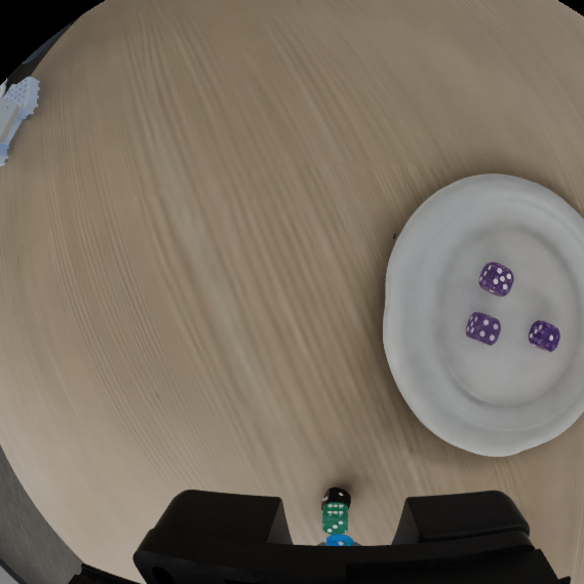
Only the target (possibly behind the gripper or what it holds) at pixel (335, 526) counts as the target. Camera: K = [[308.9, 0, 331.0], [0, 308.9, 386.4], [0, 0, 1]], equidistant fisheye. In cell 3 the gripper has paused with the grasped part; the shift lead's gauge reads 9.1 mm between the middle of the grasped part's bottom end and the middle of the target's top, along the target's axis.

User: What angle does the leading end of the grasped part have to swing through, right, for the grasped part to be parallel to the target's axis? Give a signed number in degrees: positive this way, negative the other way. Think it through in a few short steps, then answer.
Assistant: Leading end at [338, 541]
10 mm back along its center line: [338, 556]
If it were straight, that would be at [338, 555]
The difference has a component of 0.0 px right
At about 2.02 px/mm, that's 0.0 / 2.02 = 0.0 mm
Its back end leans asin(0.0 / 10) = 0° that way
Final answer: 0
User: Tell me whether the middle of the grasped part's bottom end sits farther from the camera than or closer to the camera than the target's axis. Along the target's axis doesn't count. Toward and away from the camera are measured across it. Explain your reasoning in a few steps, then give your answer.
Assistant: Leading end at [338, 541], target at [335, 526]
Gap along the axis ≈ 9.1 mm
Pushed straight on, it lands at [338, 530]
Its miss has a component of 3.4 px farther from the camera
Scale that way ≈ 1.33 px/mm
Offset = 3.4 / 1.33 = 2.6 mm
Final answer: farther
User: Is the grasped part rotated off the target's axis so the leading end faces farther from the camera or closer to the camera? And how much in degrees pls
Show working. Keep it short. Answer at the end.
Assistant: If it were straight, the grasped part would be seen about 44° from end-on
It's seen about 50° from end-on
Its back end leans 50 - 44 = 6° farther from the camera, so its leading end points closer to the camera
Final answer: 6° closer
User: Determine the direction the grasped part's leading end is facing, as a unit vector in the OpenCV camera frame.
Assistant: [0.02, -0.37, 0.93]
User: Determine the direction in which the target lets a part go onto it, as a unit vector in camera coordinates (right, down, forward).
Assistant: [0.02, -0.27, 0.96]
